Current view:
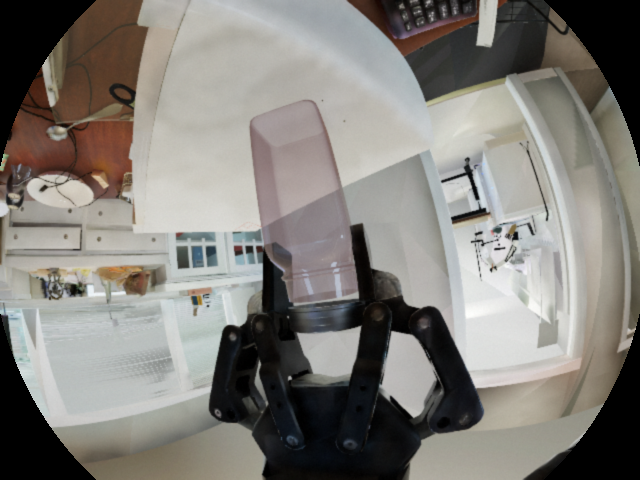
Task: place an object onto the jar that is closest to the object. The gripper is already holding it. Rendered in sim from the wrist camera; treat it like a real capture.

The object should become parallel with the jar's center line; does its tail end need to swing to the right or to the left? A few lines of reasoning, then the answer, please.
Leading end at (326, 303)
10 mm back along its center line: (328, 322)
If it were straight, that would be at (329, 321)
The difference has a component of 0.8 px to the left
At about 1.89 px/mm, that's 0.8 / 1.89 = 0.4 mm
Its tail end leans asin(0.4 / 10) = 2° that way, so its leading end points to the right
=> Right

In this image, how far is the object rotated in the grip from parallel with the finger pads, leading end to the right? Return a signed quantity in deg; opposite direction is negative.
1

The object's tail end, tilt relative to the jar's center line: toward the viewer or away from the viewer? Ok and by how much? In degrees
Toward, 5°

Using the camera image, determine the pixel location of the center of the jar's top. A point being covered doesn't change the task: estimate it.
(324, 295)

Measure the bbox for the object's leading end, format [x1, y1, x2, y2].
[285, 298, 367, 308]

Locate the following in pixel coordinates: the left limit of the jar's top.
(289, 300)

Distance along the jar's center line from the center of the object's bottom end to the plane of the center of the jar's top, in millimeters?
4.6 mm

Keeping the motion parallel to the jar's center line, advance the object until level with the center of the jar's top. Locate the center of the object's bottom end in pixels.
(324, 295)
